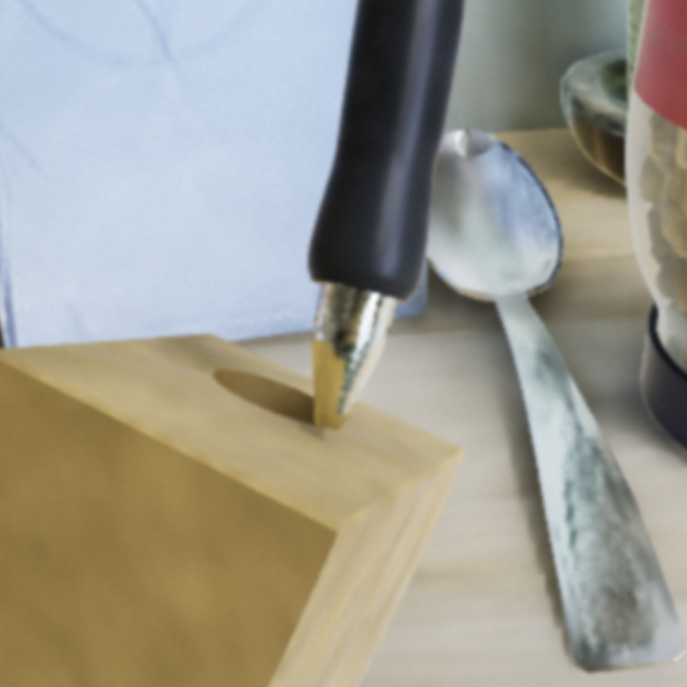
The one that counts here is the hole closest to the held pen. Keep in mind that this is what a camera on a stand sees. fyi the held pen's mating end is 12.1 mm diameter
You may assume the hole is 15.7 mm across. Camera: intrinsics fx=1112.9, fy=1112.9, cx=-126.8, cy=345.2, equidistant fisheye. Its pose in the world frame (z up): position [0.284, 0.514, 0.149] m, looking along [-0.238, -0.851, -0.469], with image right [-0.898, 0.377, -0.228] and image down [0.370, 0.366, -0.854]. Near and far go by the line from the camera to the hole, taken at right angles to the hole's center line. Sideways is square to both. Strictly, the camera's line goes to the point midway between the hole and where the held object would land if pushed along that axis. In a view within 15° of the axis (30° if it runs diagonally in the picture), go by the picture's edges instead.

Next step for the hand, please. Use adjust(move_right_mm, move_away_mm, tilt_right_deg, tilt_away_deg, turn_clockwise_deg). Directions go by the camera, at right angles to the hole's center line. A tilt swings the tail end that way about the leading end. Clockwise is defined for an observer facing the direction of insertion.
adjust(-6.1, 10.4, 7, -9, 0)
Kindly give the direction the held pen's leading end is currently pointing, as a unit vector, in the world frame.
[0.53, 0.20, -0.82]
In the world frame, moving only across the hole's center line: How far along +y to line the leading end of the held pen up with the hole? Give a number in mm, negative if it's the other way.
-11
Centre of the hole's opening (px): [278, 397]
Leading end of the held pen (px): [327, 427]
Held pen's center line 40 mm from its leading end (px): [404, 45]
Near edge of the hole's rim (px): [271, 411]
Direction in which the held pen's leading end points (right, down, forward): [-0.21, 0.97, 0.09]
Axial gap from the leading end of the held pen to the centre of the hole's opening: 1 mm
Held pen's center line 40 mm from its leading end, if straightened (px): [453, 46]
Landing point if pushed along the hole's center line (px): [322, 438]
